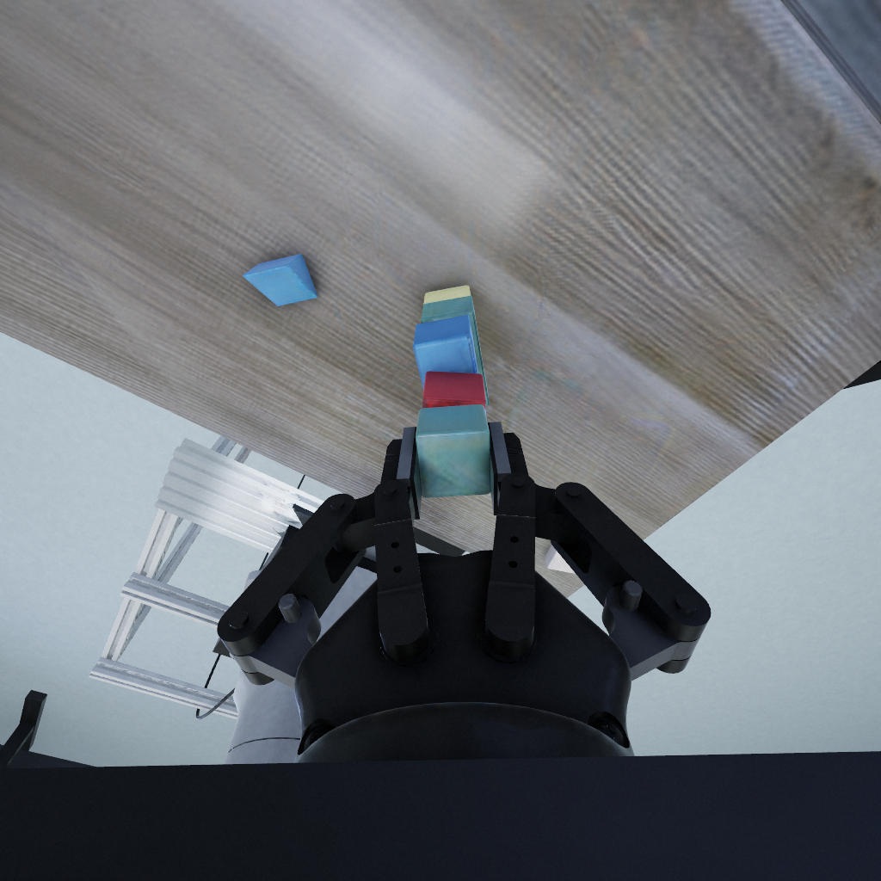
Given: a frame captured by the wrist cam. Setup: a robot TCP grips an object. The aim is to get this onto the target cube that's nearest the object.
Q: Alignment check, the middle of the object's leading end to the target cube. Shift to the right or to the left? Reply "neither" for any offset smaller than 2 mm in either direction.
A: neither

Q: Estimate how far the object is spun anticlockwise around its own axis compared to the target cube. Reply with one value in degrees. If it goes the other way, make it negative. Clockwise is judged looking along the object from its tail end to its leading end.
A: 7

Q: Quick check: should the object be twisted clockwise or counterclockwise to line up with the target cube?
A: clockwise

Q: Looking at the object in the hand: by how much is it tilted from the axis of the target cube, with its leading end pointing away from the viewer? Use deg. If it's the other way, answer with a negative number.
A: 8

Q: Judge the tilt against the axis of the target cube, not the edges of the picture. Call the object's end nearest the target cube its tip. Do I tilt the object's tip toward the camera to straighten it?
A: Yes.

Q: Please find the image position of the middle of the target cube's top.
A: (452, 426)

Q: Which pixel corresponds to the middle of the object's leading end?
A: (453, 435)

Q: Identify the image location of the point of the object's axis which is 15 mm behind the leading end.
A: (453, 450)

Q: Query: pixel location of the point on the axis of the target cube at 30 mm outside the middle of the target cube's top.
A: (452, 464)

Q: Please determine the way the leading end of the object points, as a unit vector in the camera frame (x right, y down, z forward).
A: [0.02, -0.44, 0.90]

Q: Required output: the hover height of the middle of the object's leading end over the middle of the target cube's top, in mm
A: 7.8

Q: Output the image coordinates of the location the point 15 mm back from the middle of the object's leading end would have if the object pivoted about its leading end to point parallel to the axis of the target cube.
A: (453, 454)

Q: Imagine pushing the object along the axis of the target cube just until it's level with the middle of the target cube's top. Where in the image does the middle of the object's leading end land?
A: (453, 426)

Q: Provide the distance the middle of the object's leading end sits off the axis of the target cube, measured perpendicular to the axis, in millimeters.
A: 0.4
